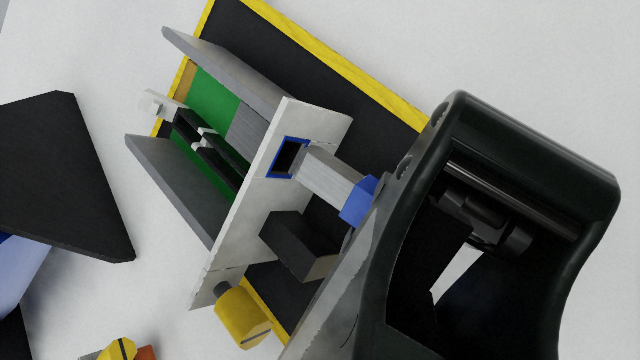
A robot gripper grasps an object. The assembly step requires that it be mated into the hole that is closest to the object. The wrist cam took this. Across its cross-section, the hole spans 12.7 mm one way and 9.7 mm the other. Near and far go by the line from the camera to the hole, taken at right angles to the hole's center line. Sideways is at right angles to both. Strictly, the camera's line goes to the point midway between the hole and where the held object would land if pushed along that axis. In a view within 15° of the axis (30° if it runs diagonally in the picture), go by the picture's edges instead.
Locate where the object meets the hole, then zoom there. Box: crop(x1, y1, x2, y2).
crop(220, 50, 390, 220)
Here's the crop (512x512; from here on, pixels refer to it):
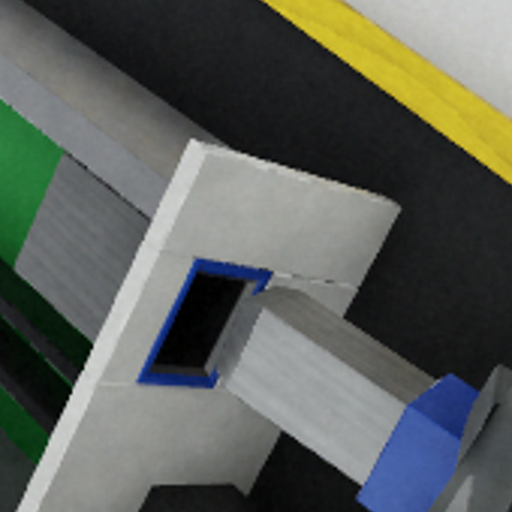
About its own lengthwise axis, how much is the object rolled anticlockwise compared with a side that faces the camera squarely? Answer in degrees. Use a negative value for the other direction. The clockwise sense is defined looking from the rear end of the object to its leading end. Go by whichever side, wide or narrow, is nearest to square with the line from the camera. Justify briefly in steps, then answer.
Across its leading end, its midline runs from (227, 362) to (260, 287)
Square to the camera, that would run from (217, 364) to (270, 287)
So it's rolled about 30° anticlockwise
So: 30
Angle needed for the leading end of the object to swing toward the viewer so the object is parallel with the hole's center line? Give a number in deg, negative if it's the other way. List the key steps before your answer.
If it were straight, the object would be seen about 54° from end-on
It's seen about 71° from end-on
Its rear end leans 71 - 54 = 17° away from the viewer, so its leading end points toward the viewer
So: -17
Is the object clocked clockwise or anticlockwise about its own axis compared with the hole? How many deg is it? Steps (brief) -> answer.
Across its leading end, its midline runs from (227, 362) to (260, 287)
Matched to the hole, that would run from (222, 364) to (265, 286)
So it's rolled about 12° anticlockwise
So: Anticlockwise, 12°
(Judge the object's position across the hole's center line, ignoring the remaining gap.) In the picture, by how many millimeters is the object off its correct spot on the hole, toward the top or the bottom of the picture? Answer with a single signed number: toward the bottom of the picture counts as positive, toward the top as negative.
-3.1 mm
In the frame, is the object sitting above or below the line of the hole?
Above
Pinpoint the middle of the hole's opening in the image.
(205, 327)
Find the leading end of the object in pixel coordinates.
(243, 326)
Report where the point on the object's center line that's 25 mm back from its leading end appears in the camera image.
(417, 445)
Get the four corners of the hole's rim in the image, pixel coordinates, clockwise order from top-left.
(199, 273), (258, 283), (211, 377), (151, 373)
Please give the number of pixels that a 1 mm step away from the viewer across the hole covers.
5.1
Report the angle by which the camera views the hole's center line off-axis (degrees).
52°
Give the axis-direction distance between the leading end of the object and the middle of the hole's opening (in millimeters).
4.0 mm
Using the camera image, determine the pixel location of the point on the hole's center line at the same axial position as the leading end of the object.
(226, 345)
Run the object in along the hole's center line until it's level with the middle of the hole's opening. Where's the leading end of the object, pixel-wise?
(222, 308)
